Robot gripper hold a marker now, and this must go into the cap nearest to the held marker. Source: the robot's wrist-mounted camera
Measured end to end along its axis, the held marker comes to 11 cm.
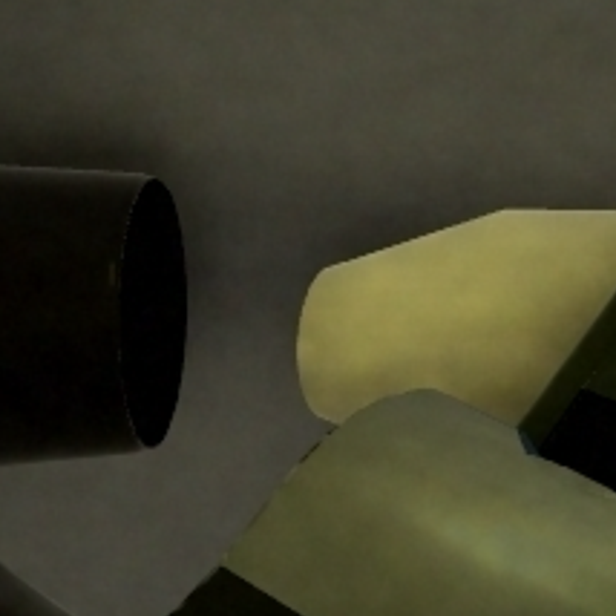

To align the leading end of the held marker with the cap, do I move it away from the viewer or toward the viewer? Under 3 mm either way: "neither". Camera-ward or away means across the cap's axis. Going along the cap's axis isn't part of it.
neither
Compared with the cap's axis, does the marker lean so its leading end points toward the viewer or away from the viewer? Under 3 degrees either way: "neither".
Away
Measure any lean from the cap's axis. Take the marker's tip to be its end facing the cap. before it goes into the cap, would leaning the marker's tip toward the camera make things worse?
no
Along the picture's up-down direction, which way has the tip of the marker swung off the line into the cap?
Upward
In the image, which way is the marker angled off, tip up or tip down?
Tip up
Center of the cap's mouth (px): x=149, y=311
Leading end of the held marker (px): x=329, y=341
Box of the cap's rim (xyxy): [111, 179, 180, 447]
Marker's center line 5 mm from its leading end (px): x=415, y=345
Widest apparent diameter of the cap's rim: 268 px
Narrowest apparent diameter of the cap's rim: 69 px
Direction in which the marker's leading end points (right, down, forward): [-0.94, 0.03, 0.33]
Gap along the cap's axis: 9.9 mm
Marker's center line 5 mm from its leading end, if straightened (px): x=422, y=340
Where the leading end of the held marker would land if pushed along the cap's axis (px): x=147, y=345
